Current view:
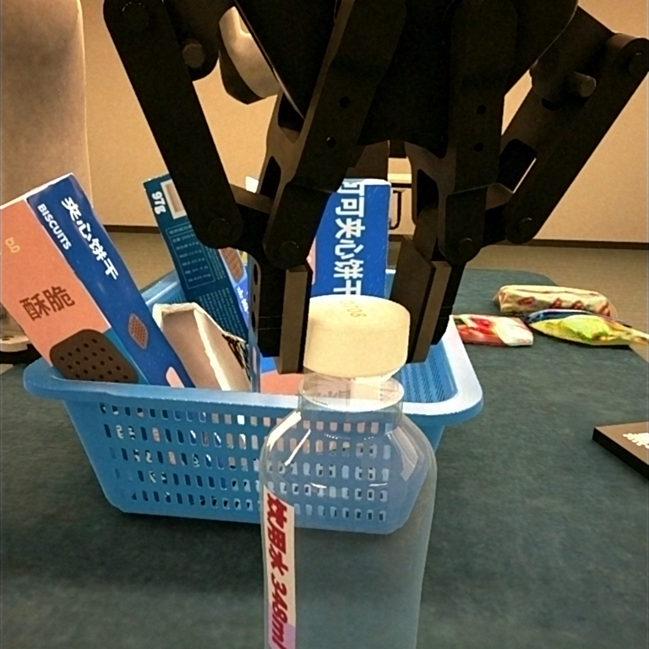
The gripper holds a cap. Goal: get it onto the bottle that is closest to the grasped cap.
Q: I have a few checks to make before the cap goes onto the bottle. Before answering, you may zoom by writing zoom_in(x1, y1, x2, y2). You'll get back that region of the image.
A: zoom_in(260, 240, 460, 440)
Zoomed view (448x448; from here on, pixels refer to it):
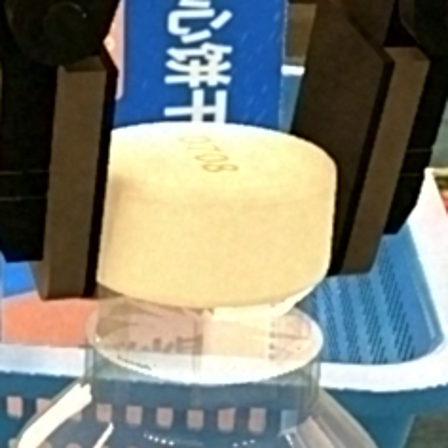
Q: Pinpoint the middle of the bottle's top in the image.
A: [205, 279]
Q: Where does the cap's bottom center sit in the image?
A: [201, 263]
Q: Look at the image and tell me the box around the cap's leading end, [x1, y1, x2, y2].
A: [77, 222, 327, 312]
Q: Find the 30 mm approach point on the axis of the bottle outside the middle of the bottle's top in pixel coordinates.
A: [215, 73]
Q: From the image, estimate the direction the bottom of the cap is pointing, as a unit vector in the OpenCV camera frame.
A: [-0.03, 0.95, 0.31]
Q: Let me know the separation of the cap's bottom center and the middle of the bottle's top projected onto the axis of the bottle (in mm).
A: 1.6 mm
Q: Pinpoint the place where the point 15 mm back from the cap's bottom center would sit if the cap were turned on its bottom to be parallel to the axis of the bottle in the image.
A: [206, 163]
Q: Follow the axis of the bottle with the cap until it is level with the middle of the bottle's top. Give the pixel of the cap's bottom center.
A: [201, 273]
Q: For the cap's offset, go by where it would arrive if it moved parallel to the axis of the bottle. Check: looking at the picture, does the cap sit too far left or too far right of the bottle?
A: Too far left
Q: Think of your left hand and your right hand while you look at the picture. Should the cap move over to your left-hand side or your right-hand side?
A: It should move over to the right-hand side.
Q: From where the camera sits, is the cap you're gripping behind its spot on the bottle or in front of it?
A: Behind
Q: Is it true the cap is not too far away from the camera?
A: No
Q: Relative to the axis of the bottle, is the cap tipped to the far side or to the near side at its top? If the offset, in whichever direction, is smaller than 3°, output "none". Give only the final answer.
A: none
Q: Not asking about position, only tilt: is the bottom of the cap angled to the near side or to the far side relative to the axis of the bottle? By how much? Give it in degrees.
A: 0°
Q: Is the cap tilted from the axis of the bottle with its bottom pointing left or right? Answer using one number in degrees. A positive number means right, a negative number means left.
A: 0
